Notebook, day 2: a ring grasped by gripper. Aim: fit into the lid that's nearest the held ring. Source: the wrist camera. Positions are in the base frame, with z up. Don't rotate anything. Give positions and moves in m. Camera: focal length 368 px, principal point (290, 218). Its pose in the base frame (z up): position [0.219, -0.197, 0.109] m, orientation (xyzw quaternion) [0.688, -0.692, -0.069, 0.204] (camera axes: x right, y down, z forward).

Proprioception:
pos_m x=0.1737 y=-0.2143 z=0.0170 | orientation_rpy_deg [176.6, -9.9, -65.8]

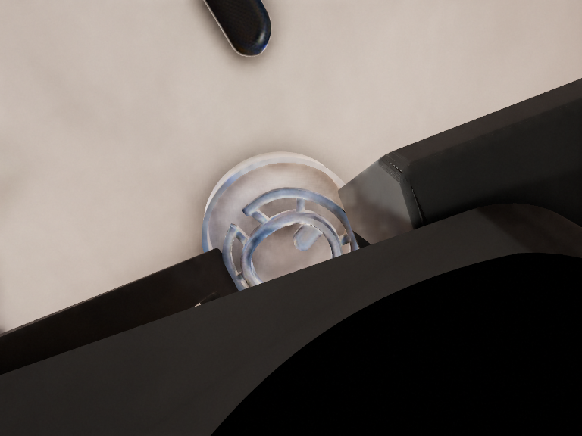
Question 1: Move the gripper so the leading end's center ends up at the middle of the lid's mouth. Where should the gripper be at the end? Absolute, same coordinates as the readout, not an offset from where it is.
x=0.1761 y=-0.2139 z=0.0098
